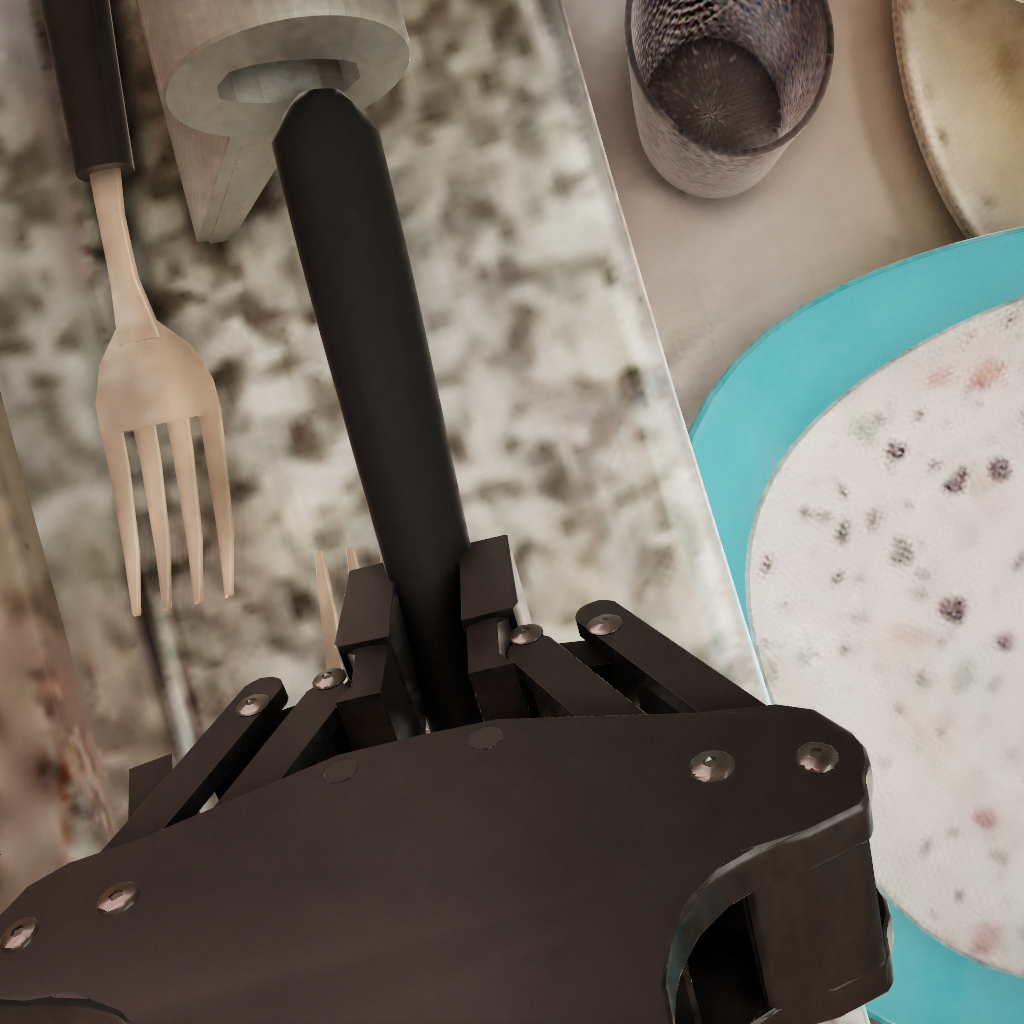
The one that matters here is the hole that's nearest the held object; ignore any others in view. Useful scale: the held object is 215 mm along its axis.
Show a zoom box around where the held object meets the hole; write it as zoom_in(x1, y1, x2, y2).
zoom_in(100, 0, 540, 440)
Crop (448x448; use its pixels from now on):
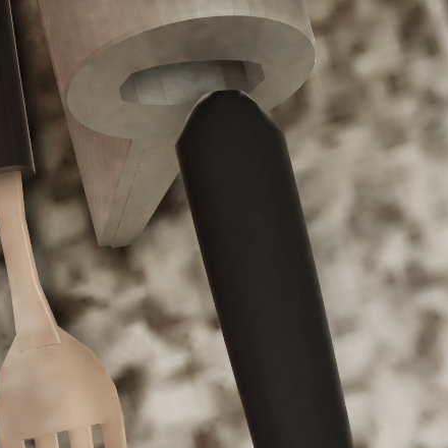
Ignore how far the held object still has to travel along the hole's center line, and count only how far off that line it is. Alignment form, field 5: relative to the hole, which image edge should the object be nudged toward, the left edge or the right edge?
Left edge
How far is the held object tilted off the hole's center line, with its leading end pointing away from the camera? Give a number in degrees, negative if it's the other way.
1
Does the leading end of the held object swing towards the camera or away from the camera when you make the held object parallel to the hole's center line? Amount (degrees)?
Towards, 1°
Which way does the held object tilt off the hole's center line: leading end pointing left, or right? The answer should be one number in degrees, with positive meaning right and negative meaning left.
1
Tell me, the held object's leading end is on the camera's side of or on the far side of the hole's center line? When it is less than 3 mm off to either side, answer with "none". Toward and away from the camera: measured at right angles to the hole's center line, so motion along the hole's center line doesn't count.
Far side
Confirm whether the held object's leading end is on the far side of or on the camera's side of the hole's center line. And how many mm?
Far side, 4 mm
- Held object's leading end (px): (220, 103)
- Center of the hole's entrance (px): (193, 83)
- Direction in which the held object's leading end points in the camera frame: [-0.24, -0.97, 0.07]
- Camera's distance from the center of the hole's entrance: 18.7 cm
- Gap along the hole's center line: 2 mm
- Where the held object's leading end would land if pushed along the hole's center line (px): (217, 91)
